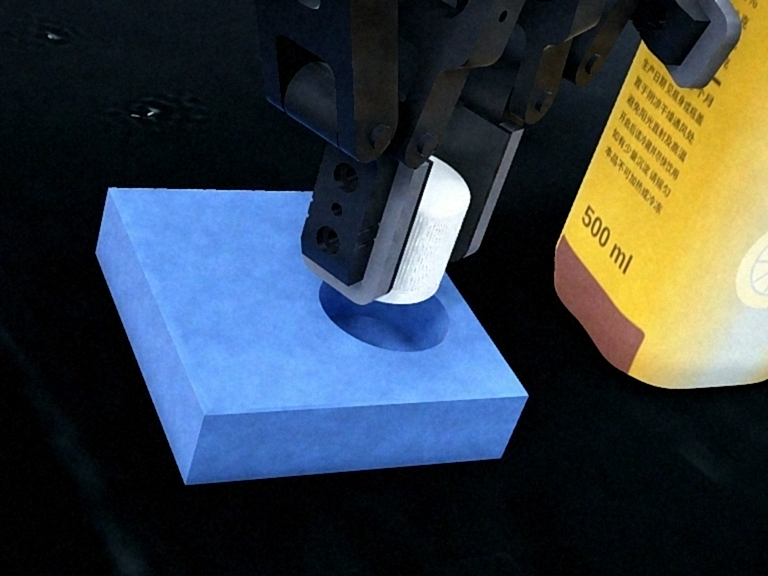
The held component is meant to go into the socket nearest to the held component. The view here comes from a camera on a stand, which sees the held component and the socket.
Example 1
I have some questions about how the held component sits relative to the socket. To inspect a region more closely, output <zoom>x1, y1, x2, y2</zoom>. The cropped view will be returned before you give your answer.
<zoom>200, 120, 490, 410</zoom>
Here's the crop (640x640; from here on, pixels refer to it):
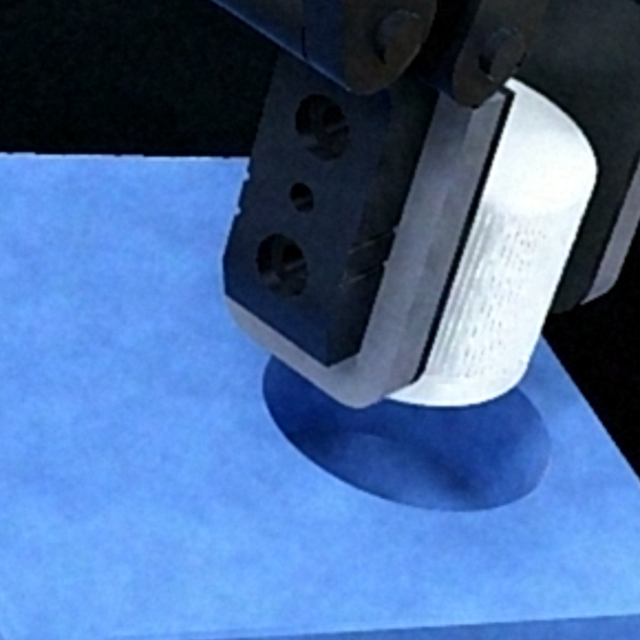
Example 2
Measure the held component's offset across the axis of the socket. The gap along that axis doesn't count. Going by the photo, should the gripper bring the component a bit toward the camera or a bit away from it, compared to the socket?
A bit toward the camera, 3.9 mm.
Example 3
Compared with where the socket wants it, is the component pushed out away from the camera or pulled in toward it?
Pushed out
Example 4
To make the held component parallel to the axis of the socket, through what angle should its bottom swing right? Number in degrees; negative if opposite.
0.0
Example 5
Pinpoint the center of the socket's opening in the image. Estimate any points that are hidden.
[408, 414]
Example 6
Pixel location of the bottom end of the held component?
[397, 322]
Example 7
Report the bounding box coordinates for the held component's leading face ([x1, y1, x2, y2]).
[266, 243, 527, 406]
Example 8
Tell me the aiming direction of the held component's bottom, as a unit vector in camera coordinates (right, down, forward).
[-0.27, 0.79, 0.55]
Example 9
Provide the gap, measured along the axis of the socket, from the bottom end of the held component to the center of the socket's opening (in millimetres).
8.1
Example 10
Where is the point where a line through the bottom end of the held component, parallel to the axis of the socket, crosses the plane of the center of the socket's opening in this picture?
[377, 382]
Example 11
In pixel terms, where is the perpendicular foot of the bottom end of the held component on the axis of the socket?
[429, 354]
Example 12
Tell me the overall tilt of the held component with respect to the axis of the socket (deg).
0.2
